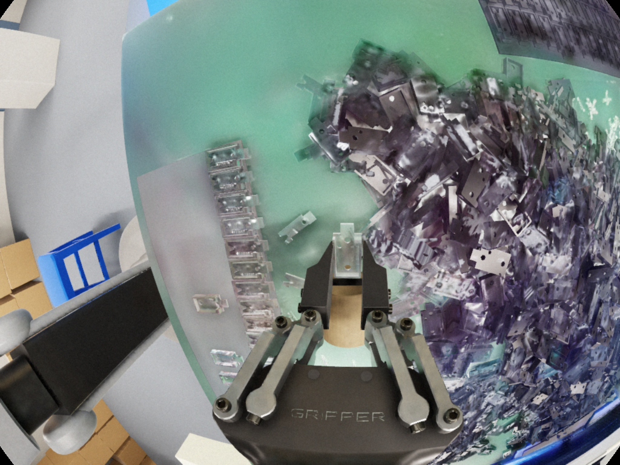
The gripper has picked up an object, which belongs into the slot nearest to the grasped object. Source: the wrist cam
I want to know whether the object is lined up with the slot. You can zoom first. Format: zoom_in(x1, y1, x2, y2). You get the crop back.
zoom_in(280, 190, 400, 310)
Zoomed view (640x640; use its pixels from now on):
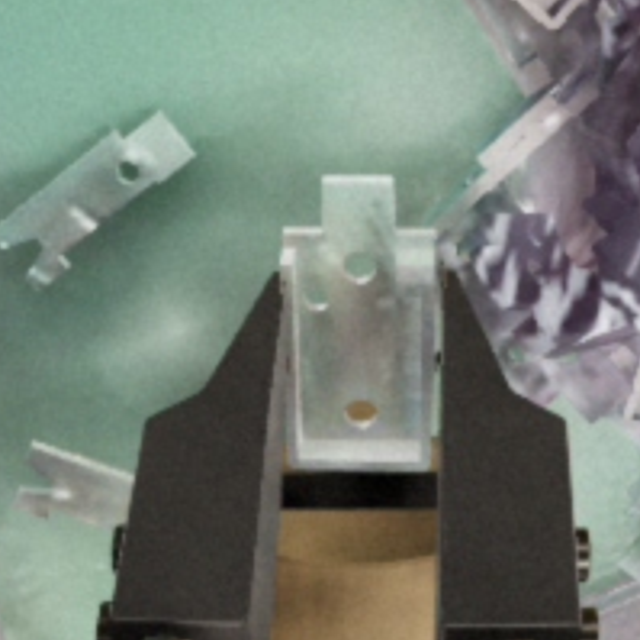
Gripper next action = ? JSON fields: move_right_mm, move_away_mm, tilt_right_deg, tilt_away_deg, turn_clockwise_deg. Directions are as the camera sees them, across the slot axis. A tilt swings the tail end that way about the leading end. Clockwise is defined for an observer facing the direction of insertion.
{"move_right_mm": 0.2, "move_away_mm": -0.7, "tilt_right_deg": -1, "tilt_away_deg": 10, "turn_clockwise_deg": 0}
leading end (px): (360, 456)
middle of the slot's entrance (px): (362, 490)
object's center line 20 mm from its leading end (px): (359, 320)
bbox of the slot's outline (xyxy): [274, 473, 448, 507]
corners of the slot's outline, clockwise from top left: (281, 475), (447, 473), (448, 506), (274, 507)
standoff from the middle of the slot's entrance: 4.5 mm
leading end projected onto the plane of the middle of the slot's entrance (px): (361, 488)
